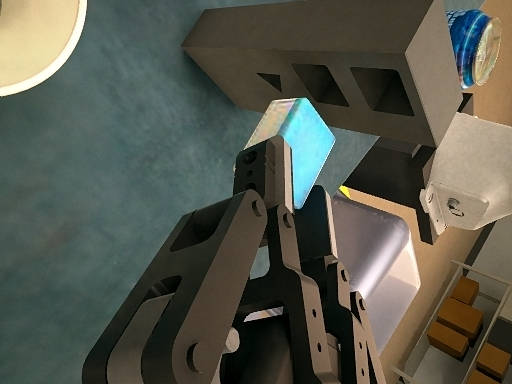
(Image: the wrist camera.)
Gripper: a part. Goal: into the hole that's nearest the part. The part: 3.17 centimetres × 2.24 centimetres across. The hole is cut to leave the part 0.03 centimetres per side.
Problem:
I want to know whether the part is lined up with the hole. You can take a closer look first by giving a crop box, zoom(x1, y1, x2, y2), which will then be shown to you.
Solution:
zoom(270, 0, 430, 160)
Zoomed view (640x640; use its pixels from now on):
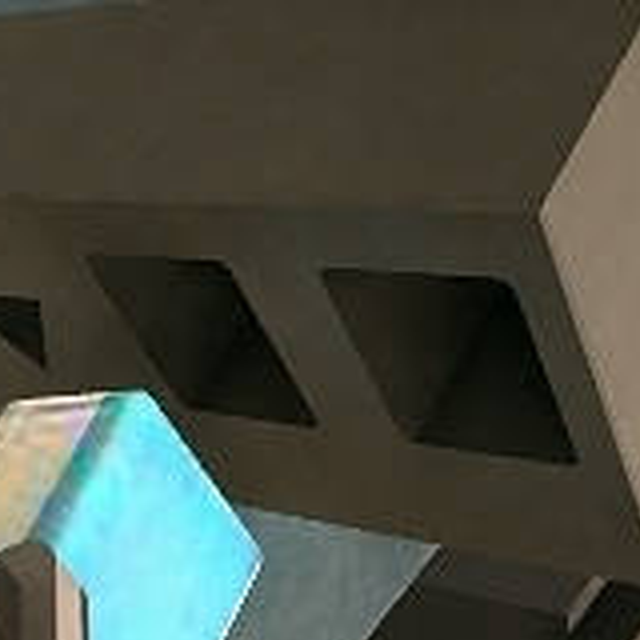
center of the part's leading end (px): (140, 475)
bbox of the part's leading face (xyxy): [7, 381, 271, 555]
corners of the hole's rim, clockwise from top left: (77, 251), (225, 261), (322, 429), (183, 408)
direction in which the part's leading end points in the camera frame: [0.46, -0.84, 0.28]
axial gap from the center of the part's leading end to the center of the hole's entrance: 0.0214 m
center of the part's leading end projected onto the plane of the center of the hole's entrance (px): (222, 335)
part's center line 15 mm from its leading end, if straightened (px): (82, 576)
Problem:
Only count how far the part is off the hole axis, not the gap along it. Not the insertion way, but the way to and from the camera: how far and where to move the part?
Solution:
4.2 mm farther from the camera
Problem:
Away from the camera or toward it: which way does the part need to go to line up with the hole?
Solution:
away
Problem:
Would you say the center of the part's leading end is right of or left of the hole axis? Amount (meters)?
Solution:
right, 0.0017 m
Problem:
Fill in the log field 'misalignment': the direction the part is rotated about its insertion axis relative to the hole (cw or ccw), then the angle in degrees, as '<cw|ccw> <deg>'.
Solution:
ccw 7
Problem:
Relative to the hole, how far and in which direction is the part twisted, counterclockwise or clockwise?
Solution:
It's twisted 7° counterclockwise.
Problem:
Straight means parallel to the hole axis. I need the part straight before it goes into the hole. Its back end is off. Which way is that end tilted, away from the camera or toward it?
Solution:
Toward the camera.
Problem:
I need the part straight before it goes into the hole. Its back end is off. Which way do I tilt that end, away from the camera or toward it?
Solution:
Away from the camera.
